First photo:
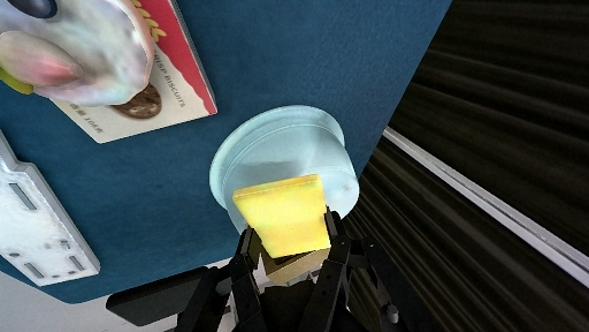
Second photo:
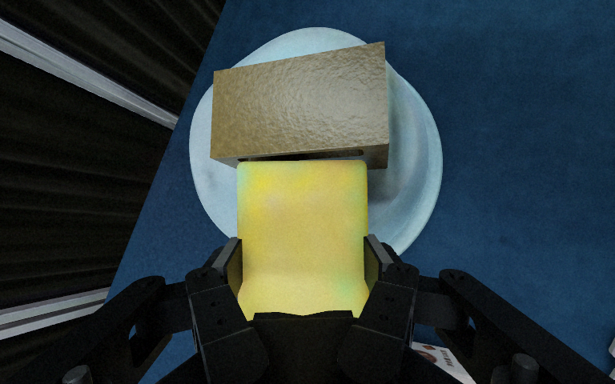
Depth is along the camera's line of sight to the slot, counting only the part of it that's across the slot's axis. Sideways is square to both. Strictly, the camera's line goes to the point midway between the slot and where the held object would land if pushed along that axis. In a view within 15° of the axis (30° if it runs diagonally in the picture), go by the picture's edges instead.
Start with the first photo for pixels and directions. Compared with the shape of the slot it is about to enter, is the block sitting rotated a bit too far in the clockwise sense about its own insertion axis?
Yes
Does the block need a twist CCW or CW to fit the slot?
It needs a 16° twist CCW.
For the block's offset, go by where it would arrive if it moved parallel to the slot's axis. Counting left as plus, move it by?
-3.1 mm
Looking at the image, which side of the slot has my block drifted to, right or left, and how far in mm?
Left, 3.1 mm
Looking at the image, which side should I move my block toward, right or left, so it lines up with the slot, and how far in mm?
Right, 3.1 mm
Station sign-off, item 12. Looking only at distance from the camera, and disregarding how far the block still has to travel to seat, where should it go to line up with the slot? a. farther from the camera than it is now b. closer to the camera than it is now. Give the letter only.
a
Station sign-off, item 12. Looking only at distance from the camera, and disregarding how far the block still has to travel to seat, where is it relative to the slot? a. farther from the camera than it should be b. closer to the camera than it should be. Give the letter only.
b
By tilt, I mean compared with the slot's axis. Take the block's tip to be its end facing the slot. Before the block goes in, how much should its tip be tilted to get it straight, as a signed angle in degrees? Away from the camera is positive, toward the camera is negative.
+7°
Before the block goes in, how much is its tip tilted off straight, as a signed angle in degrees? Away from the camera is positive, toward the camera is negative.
-7°
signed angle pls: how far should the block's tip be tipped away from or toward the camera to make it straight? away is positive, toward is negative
+7°
